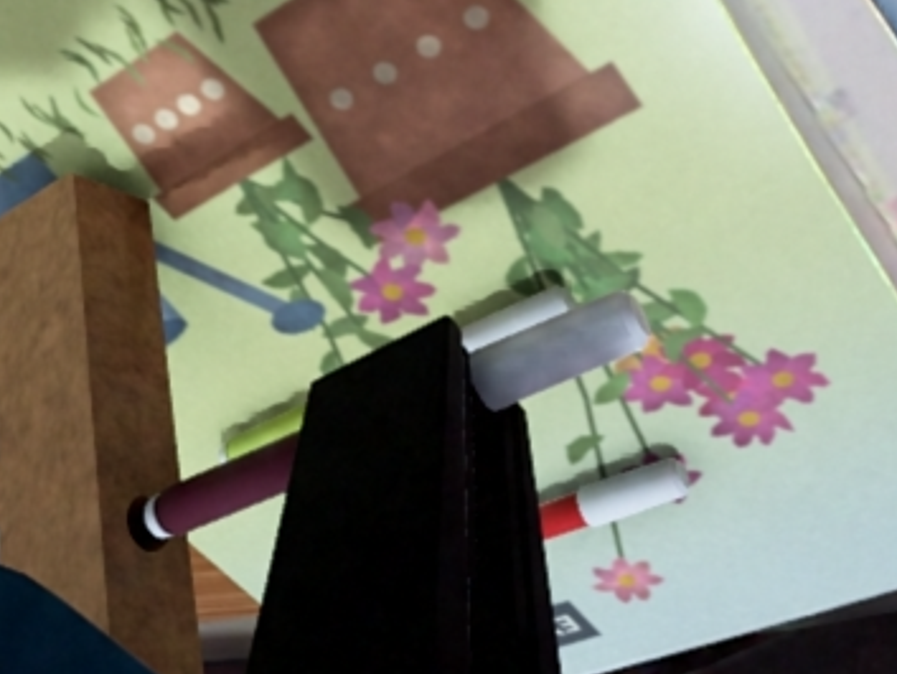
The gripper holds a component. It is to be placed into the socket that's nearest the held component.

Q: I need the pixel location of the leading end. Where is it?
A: (152, 520)
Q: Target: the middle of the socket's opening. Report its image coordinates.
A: (148, 523)
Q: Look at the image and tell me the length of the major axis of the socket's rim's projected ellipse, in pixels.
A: 59
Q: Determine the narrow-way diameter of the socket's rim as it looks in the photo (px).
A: 42
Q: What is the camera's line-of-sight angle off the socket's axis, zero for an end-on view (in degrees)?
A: 46
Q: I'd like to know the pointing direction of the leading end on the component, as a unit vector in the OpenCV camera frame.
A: [-0.84, 0.42, 0.35]
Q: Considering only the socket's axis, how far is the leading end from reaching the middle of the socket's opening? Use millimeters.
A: 2.5 mm
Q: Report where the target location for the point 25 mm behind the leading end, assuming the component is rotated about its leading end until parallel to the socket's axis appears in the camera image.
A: (269, 470)
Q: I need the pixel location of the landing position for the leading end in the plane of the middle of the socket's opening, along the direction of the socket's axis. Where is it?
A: (141, 524)
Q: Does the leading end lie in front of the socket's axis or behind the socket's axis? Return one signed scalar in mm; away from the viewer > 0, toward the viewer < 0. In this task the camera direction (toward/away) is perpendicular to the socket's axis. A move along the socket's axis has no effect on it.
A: -1.7
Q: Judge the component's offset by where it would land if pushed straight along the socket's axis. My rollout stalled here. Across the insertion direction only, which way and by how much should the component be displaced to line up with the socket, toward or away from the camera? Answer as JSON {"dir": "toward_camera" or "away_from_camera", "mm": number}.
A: {"dir": "away_from_camera", "mm": 1.7}
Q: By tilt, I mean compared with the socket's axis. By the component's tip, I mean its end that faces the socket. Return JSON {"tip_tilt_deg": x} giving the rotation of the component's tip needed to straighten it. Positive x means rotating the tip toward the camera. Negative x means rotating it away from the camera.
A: {"tip_tilt_deg": -4}
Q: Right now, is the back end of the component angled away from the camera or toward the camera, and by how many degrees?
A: Away from the camera, 4 degrees
